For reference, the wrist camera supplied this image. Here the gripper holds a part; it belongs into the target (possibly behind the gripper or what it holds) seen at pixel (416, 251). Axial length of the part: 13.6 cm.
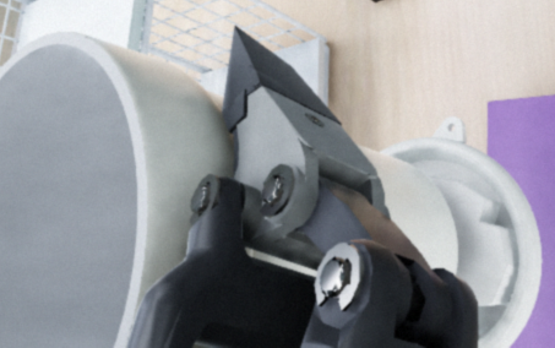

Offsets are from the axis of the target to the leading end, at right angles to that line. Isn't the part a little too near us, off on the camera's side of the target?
No
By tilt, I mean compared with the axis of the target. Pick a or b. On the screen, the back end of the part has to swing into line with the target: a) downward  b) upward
b
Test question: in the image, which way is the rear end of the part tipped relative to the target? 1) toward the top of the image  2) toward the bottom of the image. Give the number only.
2
